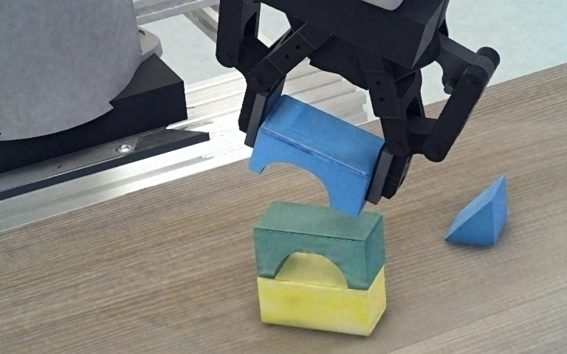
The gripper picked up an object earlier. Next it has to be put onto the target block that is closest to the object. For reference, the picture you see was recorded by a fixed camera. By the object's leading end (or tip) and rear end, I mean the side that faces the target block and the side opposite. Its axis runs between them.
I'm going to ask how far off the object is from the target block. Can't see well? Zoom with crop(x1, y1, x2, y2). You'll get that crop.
crop(230, 80, 450, 300)
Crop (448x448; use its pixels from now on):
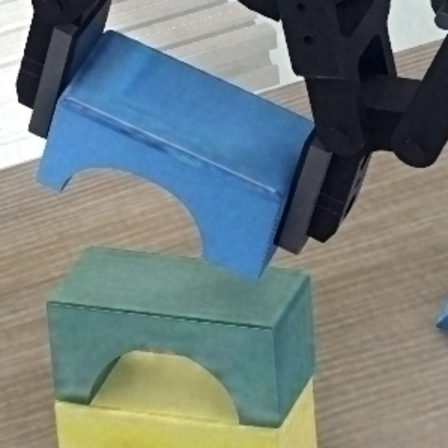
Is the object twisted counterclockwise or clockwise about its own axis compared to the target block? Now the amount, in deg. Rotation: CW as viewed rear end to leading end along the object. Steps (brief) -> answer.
Across its leading end, its midline runs from (59, 144) to (280, 244)
Matched to the target block, that would run from (56, 149) to (283, 239)
So it's rolled about 4° clockwise
Final answer: Clockwise, 4 deg
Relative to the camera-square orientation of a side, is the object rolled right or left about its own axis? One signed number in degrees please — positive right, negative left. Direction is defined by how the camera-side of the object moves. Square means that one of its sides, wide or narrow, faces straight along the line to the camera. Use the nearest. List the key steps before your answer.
Across its leading end, its midline runs from (59, 144) to (280, 244)
Square to the camera, that would run from (51, 162) to (288, 226)
So it's rolled about 13° left
Final answer: -13
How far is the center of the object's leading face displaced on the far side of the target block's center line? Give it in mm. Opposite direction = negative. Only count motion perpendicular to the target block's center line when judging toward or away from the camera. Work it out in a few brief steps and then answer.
Leading end at (169, 194), target block at (178, 285)
Gap along the axis ≈ 26.8 mm
Pushed straight on, it lands at (177, 286)
Its miss has a component of 0.2 px to the near side
Scale that way ≈ 2.02 px/mm
Offset = 0.2 / 2.02 = 0.1 mm
Final answer: -0.1
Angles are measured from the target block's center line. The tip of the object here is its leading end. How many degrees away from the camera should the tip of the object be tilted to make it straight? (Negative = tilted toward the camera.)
-18°
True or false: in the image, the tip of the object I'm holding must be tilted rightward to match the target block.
True
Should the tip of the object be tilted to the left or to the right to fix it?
The tip should be tilted to the right.
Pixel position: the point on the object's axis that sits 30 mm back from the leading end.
(192, 112)
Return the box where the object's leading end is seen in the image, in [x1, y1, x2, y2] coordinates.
[34, 108, 303, 283]
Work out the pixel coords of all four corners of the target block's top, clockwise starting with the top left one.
(85, 243), (311, 269), (274, 330), (44, 302)
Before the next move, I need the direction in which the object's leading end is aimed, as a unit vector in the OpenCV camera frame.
[-0.17, 0.67, 0.72]
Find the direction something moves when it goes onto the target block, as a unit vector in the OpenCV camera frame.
[0.08, 0.87, 0.49]
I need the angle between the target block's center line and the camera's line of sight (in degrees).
59 deg
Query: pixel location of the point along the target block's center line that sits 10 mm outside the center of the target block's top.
(175, 251)
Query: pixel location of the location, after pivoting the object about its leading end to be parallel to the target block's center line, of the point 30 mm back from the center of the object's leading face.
(161, 88)
